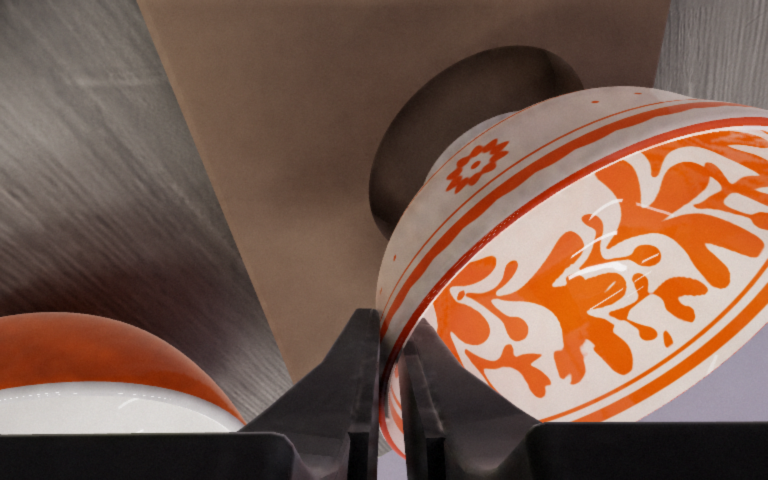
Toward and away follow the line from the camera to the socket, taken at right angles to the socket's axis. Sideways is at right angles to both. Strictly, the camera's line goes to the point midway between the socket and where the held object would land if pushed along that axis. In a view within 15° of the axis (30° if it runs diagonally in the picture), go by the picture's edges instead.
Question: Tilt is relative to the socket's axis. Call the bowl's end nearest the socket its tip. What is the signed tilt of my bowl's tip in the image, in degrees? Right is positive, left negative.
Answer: 4°
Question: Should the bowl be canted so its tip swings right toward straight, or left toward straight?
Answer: Left
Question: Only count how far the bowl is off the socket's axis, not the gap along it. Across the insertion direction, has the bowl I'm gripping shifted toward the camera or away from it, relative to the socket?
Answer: It has shifted away from the camera.
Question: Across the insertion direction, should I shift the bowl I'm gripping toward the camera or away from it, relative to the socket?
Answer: I should shift it toward the camera.
